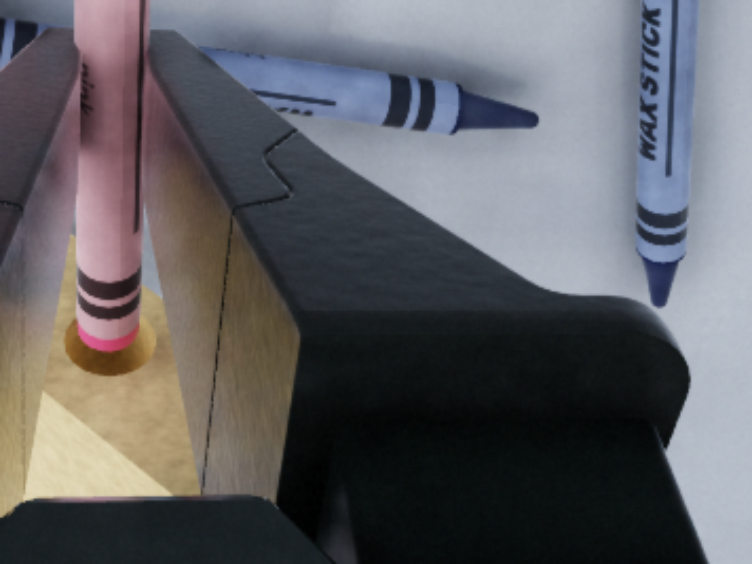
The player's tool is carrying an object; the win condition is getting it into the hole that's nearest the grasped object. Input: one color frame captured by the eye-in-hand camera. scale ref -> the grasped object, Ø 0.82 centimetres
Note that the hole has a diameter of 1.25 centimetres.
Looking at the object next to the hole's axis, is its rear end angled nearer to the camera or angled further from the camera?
Nearer
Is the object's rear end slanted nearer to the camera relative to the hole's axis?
Yes
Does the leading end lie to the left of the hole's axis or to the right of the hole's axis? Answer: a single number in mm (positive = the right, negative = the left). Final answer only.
0
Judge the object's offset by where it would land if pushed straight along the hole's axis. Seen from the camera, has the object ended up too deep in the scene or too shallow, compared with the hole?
Too shallow
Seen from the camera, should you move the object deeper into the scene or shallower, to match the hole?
Deeper
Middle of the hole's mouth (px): (110, 340)
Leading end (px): (108, 329)
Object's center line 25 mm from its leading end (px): (110, 194)
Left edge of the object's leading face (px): (77, 329)
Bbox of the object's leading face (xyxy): [77, 305, 139, 354]
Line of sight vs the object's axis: 40°
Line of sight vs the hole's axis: 42°
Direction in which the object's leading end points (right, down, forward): [-0.05, 0.80, 0.60]
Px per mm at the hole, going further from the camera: 5.5
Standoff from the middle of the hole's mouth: 7 mm
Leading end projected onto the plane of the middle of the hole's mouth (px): (107, 366)
